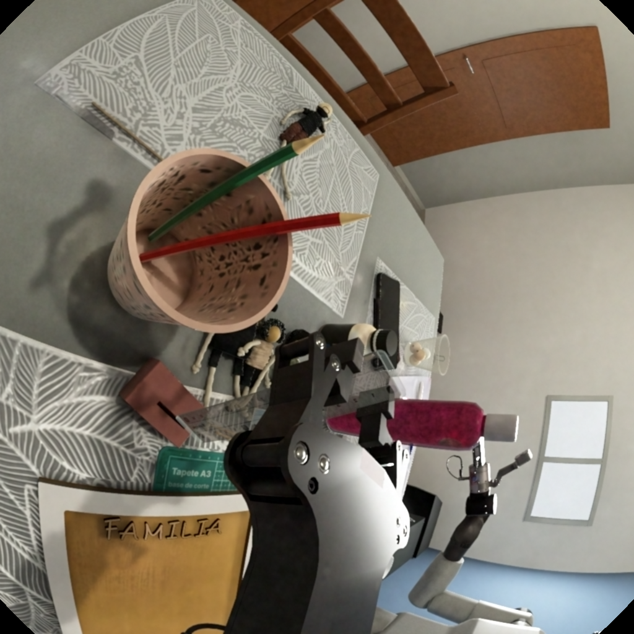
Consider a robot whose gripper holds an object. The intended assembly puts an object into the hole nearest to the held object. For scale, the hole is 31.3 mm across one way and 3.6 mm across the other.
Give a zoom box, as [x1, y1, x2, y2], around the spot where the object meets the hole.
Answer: [100, 390, 290, 580]
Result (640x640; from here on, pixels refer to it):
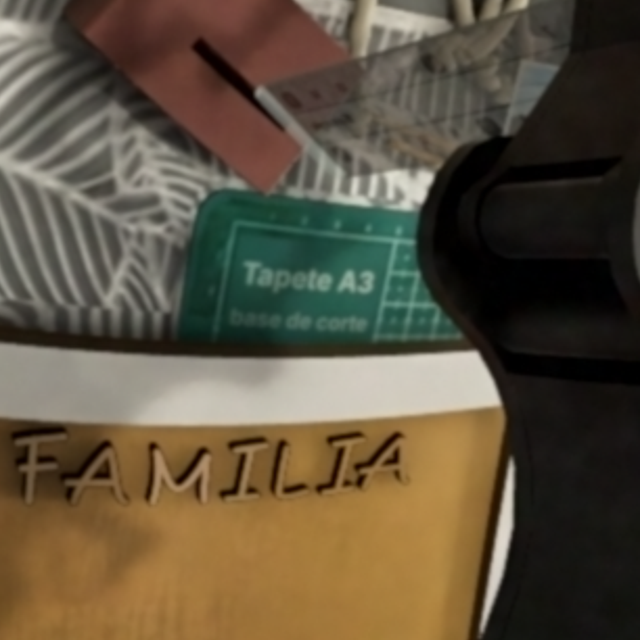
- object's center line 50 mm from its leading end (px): (429, 106)
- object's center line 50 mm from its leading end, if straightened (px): (400, 207)
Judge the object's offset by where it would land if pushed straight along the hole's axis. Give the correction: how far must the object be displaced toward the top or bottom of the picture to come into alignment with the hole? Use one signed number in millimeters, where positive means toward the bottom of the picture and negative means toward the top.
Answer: -13 mm
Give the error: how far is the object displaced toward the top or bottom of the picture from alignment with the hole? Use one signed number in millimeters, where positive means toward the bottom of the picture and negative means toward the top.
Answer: +13 mm
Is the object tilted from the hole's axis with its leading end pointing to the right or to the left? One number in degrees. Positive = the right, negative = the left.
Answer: -12
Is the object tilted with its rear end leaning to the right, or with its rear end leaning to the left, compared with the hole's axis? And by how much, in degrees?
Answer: right, 12 degrees
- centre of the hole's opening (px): (242, 85)
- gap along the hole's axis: 3 mm
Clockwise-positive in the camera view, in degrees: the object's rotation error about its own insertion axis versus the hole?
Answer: 8°
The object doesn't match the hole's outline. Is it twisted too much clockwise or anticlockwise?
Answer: clockwise
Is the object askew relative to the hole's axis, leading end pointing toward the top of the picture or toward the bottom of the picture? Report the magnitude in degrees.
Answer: down, 21 degrees
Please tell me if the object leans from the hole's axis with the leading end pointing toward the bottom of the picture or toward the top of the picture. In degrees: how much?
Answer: down, 21 degrees
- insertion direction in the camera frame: [-0.75, 0.02, 0.66]
